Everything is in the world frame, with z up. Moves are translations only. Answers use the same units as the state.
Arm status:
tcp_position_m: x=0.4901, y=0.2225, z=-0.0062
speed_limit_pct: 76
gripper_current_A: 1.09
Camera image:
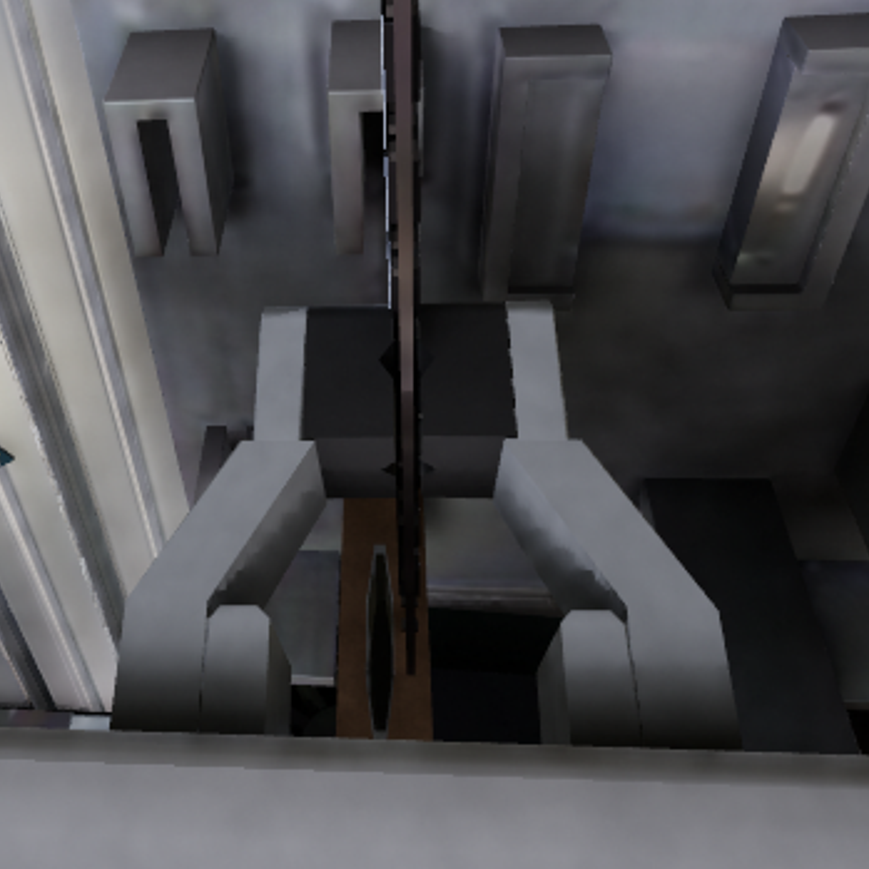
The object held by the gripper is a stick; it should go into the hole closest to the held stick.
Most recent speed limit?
76%
